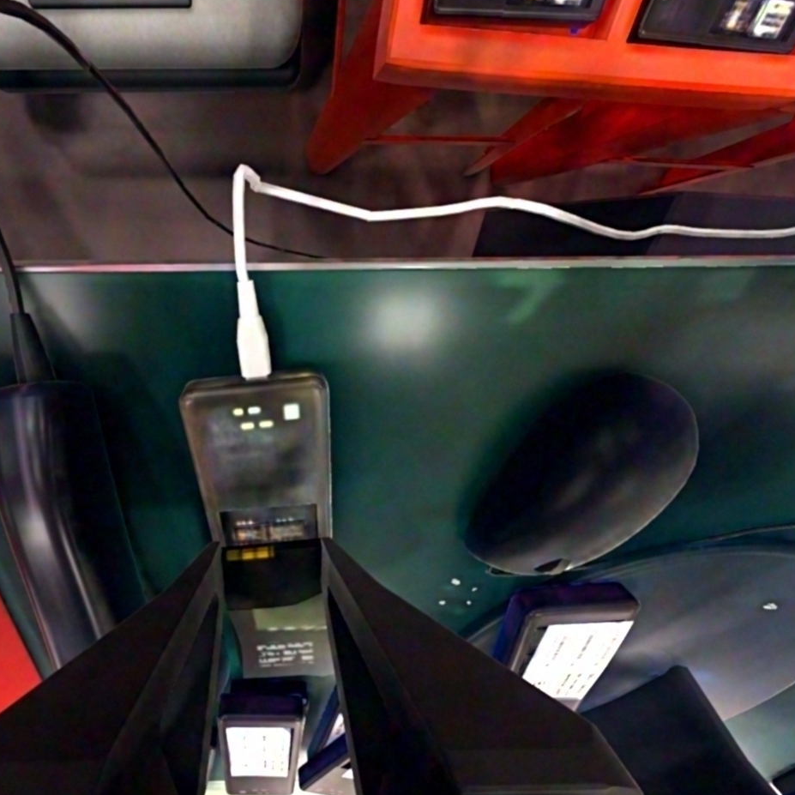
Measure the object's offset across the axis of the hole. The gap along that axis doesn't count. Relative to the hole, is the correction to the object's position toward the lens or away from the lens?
Away from the lens
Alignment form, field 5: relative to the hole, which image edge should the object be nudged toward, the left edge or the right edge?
Left edge
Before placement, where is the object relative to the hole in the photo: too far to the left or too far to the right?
It's too far to the right.
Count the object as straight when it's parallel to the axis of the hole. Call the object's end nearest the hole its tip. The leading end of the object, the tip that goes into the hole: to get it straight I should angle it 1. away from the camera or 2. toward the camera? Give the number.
2
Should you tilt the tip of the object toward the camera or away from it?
toward
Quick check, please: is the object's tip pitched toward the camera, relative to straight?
No
